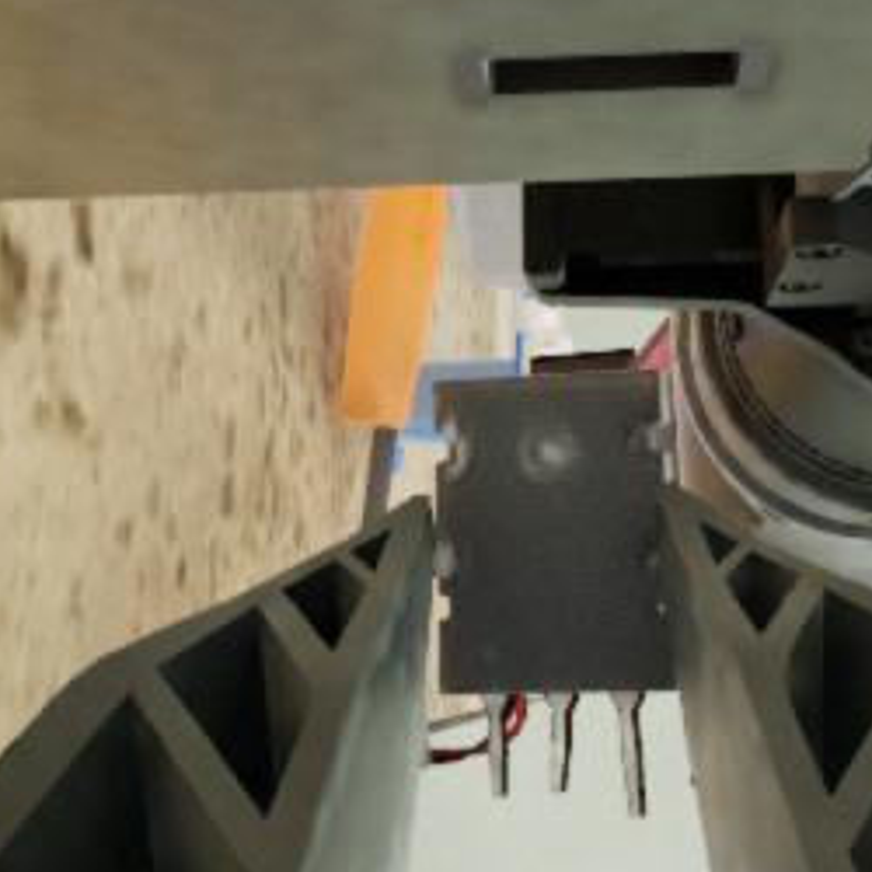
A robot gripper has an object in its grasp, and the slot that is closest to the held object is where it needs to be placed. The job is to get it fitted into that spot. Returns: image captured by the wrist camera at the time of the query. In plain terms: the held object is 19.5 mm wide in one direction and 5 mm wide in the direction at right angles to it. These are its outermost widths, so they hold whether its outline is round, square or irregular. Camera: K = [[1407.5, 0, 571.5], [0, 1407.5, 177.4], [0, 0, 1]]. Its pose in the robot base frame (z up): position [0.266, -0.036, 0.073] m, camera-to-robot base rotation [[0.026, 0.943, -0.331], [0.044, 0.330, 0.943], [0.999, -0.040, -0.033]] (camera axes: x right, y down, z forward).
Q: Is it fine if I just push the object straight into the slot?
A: No. Tilt the object's tail end 8 degrees toward the camera, pivoting on its leading end. Twist it 9 degrees clockwise, as seen from its tail end. Move the object 6 mm right and 6 mm toward the camera. Then guide it straight in.
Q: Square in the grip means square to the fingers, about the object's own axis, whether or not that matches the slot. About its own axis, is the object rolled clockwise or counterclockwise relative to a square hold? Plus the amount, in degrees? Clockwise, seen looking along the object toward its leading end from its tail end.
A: 12 degrees counterclockwise
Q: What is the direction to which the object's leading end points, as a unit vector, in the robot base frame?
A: [-0.99, -0.13, -0.01]
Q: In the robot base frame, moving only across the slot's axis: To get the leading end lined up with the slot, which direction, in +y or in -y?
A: -y
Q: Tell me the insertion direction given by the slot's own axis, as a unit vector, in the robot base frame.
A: [-1.00, 0.00, 0.00]
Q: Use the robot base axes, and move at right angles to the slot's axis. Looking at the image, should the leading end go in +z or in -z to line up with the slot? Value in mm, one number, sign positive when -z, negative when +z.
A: -6
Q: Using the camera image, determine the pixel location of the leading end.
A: (550, 375)
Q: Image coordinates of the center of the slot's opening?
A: (612, 73)
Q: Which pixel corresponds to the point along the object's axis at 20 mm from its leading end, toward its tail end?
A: (559, 619)
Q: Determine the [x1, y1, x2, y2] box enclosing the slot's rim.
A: [481, 50, 742, 95]
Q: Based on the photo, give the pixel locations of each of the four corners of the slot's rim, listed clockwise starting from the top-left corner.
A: (481, 60), (742, 50), (735, 85), (489, 95)
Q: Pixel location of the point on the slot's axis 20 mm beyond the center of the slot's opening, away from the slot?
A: (620, 296)
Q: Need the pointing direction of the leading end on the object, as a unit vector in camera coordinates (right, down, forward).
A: [-0.04, -0.98, 0.20]
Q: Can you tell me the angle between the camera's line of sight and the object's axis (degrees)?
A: 86
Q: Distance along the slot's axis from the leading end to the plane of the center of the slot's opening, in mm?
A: 25 mm
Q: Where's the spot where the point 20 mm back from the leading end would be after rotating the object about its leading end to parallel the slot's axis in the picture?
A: (555, 620)
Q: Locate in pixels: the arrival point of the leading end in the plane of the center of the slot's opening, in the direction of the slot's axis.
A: (544, 103)
